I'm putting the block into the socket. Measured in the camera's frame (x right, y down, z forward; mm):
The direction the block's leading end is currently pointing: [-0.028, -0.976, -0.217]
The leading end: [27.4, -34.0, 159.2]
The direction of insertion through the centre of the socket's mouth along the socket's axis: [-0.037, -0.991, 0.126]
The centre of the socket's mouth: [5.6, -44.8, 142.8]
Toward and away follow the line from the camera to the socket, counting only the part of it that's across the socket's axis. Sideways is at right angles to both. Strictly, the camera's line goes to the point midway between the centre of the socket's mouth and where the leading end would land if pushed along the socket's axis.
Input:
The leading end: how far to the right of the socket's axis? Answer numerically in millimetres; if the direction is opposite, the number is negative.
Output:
19.0
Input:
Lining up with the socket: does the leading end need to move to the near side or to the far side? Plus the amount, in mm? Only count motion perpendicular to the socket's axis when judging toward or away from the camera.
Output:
Near side, 20.2 mm
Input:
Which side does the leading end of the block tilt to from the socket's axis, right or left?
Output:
Right
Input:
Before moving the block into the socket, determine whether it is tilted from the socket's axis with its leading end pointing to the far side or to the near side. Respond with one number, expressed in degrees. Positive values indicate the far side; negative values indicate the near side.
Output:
-19.6
